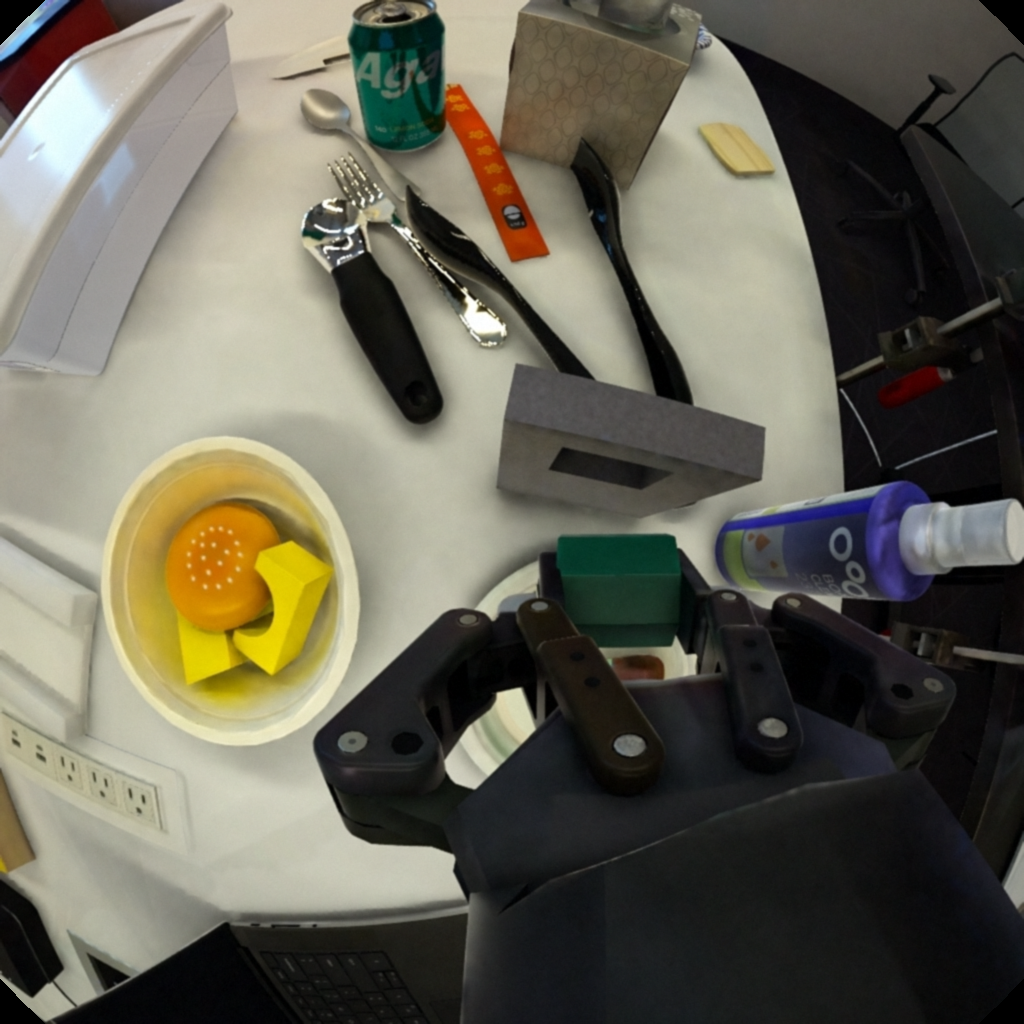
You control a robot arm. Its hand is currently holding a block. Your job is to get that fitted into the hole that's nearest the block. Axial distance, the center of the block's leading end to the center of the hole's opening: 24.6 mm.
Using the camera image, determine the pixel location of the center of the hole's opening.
(606, 470)
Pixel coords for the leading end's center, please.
(615, 535)
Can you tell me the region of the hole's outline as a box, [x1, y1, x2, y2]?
[547, 446, 675, 489]
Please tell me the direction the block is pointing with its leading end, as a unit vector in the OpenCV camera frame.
[-0.01, -1.00, -0.01]
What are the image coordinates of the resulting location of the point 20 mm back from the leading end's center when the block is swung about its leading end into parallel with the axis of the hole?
(605, 591)
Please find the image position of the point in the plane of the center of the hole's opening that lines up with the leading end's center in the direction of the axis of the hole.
(626, 467)
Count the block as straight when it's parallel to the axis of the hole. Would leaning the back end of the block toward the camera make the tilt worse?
No
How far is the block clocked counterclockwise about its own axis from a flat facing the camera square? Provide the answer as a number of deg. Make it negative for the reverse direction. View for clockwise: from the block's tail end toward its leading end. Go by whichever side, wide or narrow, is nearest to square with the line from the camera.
-4
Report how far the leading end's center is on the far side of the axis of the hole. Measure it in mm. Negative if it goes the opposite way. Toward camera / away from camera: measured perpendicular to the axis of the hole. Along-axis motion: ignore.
-10
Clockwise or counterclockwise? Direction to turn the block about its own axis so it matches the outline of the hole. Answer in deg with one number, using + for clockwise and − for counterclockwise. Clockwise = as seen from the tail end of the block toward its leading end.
11
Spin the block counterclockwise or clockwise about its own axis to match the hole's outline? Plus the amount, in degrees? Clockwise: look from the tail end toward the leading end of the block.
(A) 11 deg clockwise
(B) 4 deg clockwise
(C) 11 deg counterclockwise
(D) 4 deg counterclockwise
A
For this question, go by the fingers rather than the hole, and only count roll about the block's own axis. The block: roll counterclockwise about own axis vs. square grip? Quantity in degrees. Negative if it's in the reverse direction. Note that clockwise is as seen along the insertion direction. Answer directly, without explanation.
7
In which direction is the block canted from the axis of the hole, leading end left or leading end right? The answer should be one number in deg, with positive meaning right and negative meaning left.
-10
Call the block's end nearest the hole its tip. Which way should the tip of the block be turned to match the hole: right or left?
Right
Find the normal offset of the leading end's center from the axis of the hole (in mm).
12
